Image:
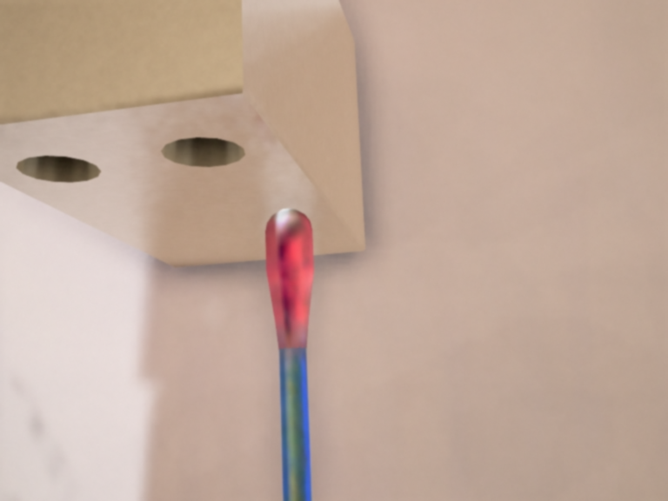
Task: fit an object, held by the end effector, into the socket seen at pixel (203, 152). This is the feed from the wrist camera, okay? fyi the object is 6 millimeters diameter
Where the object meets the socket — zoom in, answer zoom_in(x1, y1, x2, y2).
zoom_in(60, 70, 450, 460)
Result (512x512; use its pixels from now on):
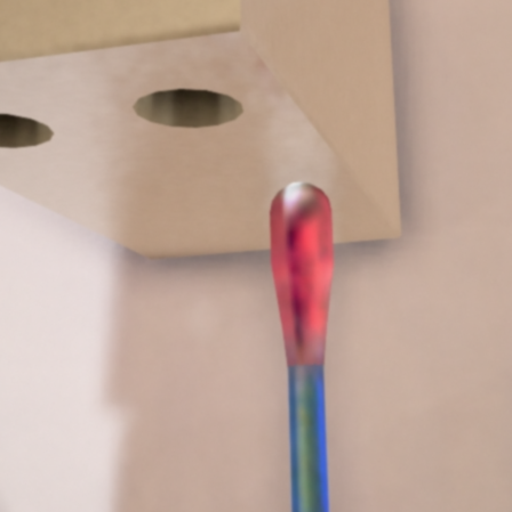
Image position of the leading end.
[300, 182]
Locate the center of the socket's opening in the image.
[188, 109]
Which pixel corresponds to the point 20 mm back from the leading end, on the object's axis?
[306, 391]
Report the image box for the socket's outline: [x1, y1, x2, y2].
[133, 88, 242, 127]
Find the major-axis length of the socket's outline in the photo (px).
109
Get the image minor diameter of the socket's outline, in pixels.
38
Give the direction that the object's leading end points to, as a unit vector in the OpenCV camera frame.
[-0.04, -0.98, 0.22]
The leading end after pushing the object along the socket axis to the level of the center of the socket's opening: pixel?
[298, 136]
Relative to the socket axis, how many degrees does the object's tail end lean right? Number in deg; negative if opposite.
0
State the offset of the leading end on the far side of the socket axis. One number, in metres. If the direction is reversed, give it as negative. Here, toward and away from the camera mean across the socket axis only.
0.0077
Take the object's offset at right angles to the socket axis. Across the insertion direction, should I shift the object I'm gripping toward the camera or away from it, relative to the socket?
I should shift it toward the camera.
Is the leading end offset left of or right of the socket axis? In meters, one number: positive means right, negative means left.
0.0101
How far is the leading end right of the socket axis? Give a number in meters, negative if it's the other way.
0.0101
